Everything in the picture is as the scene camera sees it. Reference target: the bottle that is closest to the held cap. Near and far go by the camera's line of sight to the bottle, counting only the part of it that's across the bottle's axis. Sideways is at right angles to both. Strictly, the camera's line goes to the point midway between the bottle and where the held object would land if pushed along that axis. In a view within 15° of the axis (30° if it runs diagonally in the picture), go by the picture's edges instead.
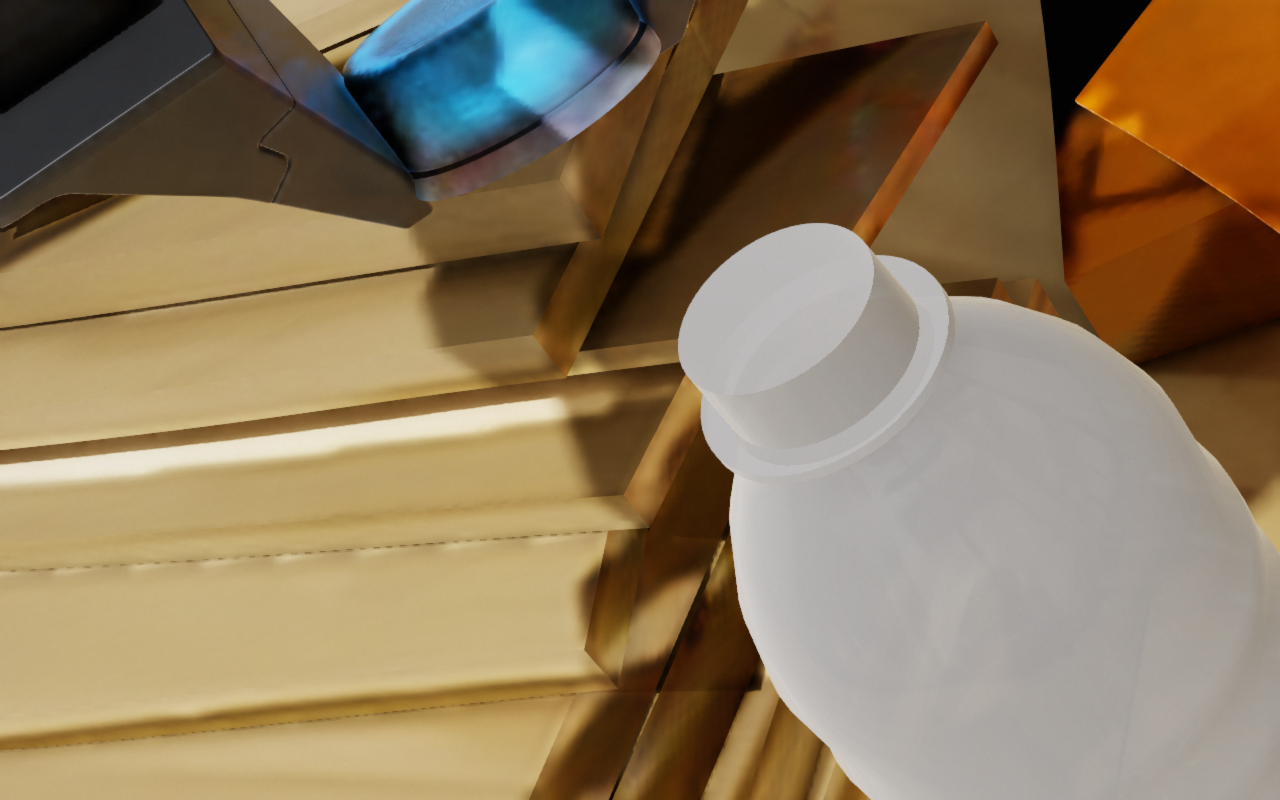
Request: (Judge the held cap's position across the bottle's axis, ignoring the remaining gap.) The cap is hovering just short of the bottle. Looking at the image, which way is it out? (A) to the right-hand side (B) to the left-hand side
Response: B
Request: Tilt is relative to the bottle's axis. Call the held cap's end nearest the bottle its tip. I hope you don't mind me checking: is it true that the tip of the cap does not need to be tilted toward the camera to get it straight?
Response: Yes
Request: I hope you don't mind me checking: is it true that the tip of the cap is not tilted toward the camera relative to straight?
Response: No
